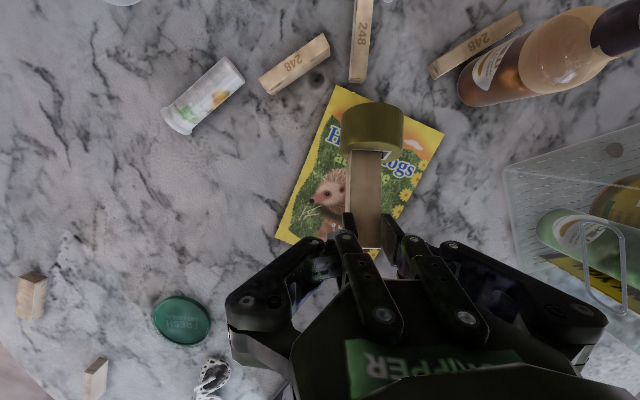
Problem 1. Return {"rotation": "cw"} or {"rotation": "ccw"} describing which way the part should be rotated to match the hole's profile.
{"rotation": "ccw"}
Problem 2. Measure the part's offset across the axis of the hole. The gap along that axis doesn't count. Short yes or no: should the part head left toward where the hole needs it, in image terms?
No
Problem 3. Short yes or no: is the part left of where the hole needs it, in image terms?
Yes
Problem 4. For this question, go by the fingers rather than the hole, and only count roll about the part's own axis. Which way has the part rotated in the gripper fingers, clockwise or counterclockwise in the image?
Clockwise
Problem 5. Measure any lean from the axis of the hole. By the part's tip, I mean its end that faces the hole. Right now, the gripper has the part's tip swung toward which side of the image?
Left
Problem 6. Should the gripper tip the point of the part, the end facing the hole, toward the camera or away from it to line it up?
Toward the camera
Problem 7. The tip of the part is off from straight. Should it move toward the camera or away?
toward
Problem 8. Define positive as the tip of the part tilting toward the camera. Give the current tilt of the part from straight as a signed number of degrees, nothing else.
-4
